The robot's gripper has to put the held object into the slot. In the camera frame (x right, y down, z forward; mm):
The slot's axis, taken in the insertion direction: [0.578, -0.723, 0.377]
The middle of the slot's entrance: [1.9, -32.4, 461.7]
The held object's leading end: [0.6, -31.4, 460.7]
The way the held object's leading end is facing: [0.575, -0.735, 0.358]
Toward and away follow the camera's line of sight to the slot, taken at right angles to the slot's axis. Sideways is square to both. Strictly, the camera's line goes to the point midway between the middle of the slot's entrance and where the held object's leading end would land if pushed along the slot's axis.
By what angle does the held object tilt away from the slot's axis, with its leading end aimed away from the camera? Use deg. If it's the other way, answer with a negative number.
-1
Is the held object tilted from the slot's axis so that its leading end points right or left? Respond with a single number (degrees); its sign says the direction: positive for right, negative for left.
-1
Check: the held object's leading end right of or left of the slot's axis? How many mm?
Left, 0.4 mm
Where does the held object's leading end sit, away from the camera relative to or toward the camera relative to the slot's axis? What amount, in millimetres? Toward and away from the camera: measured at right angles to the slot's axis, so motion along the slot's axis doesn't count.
Toward, 0.2 mm
